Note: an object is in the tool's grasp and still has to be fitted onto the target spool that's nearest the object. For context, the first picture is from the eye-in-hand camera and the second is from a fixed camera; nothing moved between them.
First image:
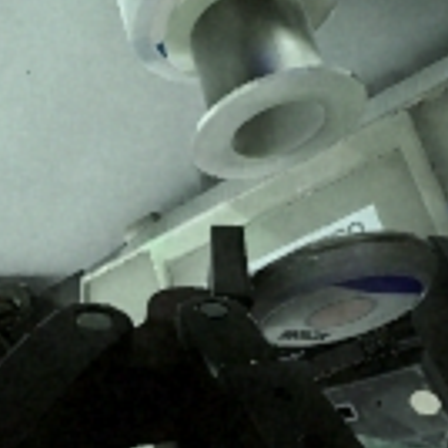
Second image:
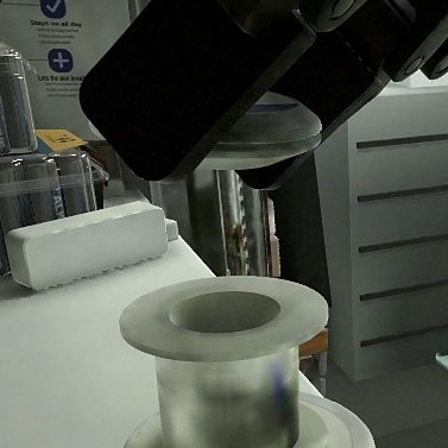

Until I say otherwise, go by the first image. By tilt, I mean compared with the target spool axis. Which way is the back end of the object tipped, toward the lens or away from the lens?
Toward the lens

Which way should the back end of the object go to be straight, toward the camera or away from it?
Away from the camera, by 5.5°.

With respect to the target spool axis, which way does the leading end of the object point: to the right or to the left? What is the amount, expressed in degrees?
0.3° right
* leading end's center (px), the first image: (324, 264)
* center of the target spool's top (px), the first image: (279, 131)
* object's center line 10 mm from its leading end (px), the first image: (338, 307)
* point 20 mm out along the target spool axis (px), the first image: (304, 207)
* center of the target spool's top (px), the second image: (225, 310)
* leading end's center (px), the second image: (209, 153)
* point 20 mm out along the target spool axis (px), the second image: (216, 220)
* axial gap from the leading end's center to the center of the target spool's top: 33.8 mm
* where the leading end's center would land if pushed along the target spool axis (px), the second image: (224, 310)
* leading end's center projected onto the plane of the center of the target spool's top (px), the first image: (279, 131)
